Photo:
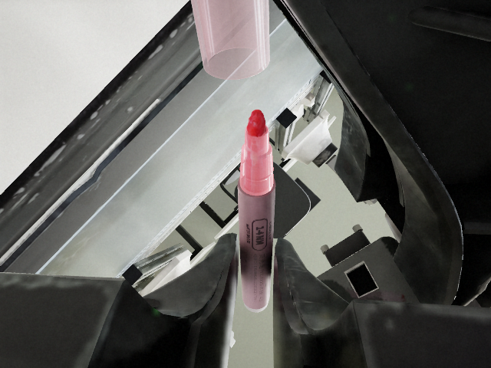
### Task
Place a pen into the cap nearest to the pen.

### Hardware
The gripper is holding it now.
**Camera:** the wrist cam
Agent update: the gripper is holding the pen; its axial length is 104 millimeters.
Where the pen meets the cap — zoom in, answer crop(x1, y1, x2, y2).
crop(130, 0, 400, 270)
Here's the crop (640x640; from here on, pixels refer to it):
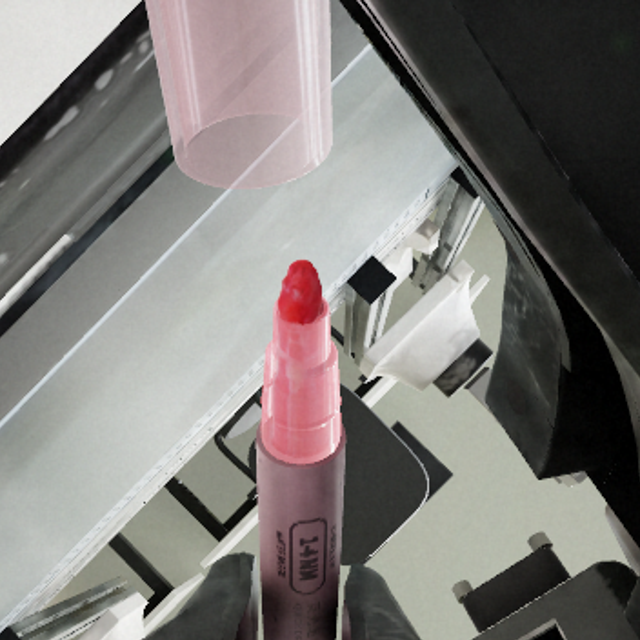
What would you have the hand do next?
Tilt the pen's back end 3° right, pivoting on its leading end. Shift the pen 3.6 mm left and 9.9 mm towards the camera. Then slide it straight in.
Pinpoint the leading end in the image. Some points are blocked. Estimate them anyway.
(303, 261)
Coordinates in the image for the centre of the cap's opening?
(253, 147)
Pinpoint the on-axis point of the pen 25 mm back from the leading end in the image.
(301, 428)
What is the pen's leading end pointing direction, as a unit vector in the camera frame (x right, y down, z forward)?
[-0.02, -0.68, -0.74]
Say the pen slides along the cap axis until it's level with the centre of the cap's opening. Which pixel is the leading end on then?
(291, 85)
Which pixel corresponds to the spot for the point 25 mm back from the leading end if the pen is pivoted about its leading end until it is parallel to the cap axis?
(313, 429)
